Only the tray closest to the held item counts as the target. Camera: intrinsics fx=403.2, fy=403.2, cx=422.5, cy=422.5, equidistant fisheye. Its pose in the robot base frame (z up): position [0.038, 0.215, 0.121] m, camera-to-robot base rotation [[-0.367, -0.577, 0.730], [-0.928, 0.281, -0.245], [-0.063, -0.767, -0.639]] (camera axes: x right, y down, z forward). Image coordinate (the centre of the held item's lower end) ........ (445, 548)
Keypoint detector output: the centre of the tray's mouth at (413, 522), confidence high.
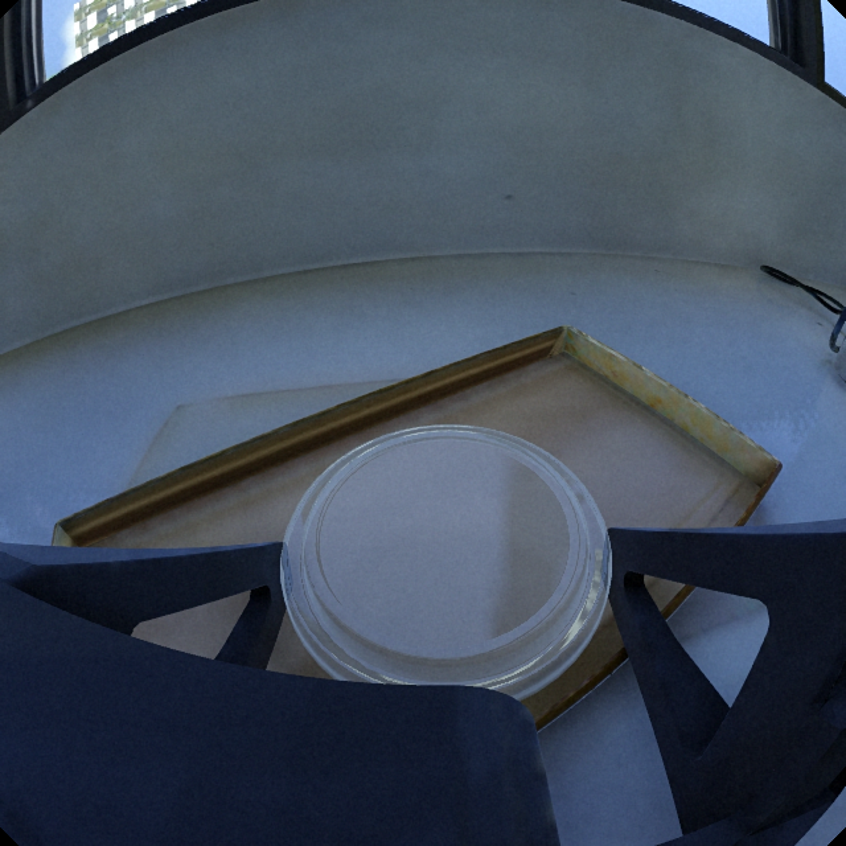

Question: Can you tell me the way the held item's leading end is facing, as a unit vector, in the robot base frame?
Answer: [0.01, 0.01, -1.00]

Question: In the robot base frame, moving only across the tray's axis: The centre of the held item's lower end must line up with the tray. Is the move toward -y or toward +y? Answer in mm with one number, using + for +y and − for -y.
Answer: +3

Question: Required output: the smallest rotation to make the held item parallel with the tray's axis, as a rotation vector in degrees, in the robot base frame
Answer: [0, 1, 0]

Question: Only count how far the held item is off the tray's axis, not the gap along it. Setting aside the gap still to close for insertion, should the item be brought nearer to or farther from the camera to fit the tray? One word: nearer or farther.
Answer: farther

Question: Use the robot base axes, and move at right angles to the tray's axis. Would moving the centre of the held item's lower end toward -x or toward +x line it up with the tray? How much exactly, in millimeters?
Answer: +x, 17 mm

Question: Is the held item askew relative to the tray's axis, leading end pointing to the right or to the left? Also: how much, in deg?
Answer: left, 1 deg

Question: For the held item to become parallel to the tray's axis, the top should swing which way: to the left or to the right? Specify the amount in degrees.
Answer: left, 1 deg

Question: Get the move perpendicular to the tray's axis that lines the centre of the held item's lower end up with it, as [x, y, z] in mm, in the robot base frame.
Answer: [17.0, 3.5, 0.0]

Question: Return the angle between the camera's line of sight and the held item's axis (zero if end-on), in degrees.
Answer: 32 deg

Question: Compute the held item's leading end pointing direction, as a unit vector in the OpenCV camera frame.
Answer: [0.05, 0.76, 0.65]

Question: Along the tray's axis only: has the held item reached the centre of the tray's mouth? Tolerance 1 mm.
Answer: no

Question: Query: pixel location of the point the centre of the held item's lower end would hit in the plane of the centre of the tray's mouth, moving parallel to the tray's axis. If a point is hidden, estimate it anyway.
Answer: (446, 563)
